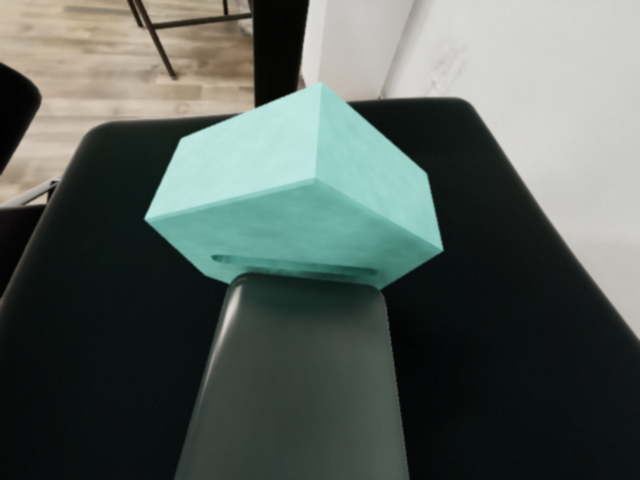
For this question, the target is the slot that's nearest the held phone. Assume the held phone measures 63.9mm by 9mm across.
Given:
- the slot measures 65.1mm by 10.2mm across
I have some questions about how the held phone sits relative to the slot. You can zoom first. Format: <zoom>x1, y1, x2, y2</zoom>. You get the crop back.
<zoom>180, 150, 510, 480</zoom>
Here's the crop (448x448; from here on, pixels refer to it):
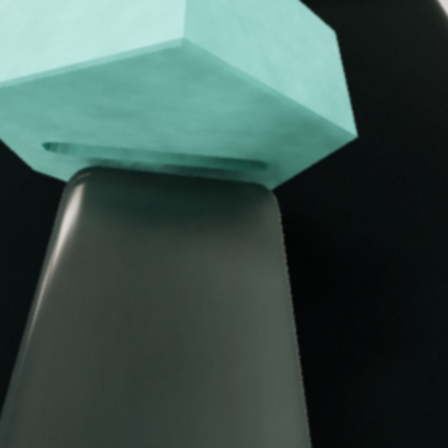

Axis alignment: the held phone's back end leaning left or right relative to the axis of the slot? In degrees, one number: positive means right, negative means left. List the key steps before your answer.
Leading end at (177, 175)
50 mm back along its center line: (164, 384)
If it were straight, that would be at (164, 377)
The difference has a component of 0.1 px right
At about 4.33 px/mm, that's 0.1 / 4.33 = 0.0 mm
Its back end leans asin(0.0 / 50) = 0° that way
So: 0

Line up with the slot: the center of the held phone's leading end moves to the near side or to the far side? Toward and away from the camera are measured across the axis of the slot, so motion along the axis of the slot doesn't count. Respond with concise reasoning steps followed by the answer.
Leading end at (177, 175), slot at (161, 157)
Gap along the axis ≈ 2.0 mm
Pushed straight in, it lands at (177, 169)
Its miss has a component of 10.7 px to the far side
Scale that way ≈ 1.04 px/mm
Offset = 10.7 / 1.04 = 10.3 mm
So: near side

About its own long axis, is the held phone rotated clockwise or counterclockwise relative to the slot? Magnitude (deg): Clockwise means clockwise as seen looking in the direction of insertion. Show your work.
Across its leading end, its midline runs from (84, 166) to (263, 184)
Matched to the slot, that would run from (84, 167) to (264, 183)
So it's rolled about 1° clockwise
So: clockwise, 1°

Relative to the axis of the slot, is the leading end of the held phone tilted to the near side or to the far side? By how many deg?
far side, 8°

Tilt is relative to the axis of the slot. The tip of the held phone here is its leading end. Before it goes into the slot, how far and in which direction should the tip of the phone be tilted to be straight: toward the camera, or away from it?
8° toward the camera

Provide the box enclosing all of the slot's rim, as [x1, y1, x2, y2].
[45, 142, 273, 170]

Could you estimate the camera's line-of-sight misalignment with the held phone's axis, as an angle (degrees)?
66°

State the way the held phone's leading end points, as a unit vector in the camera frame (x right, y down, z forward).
[0.03, -0.83, 0.56]

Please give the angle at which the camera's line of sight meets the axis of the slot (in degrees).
71°
